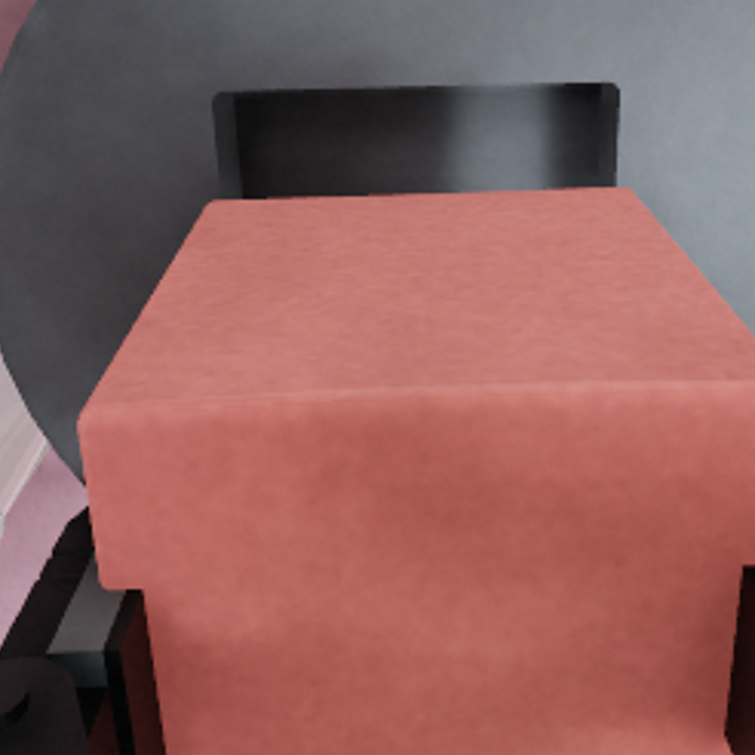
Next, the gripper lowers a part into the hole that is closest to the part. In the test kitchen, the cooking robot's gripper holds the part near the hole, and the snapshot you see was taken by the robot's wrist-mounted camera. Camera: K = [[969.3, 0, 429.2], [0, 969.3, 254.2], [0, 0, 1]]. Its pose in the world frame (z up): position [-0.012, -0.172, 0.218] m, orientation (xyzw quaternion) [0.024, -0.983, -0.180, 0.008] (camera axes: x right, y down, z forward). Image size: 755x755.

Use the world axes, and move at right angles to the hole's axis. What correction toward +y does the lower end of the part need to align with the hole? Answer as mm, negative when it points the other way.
-8.9
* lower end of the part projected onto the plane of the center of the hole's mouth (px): (424, 322)
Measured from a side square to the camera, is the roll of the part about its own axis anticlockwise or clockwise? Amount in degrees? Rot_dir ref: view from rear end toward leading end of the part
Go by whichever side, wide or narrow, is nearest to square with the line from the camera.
clockwise, 2°
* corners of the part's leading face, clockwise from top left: (203, 198), (633, 184), (615, 548), (242, 564)
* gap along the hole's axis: 26.7 mm
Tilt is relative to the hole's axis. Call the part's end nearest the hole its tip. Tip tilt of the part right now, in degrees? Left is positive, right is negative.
+2°
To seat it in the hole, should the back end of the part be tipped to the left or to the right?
left
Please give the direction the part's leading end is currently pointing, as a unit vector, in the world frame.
[0.03, 0.02, -1.00]
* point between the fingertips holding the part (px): (435, 516)
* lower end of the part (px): (425, 386)
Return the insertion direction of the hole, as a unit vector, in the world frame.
[0.00, 0.00, -1.00]
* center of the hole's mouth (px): (420, 280)
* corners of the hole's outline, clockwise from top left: (208, 91), (621, 81), (603, 444), (245, 452)
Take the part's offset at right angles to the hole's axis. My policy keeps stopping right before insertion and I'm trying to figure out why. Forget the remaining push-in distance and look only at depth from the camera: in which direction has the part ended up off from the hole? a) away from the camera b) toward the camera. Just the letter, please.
a
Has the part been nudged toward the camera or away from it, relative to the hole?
Away from it
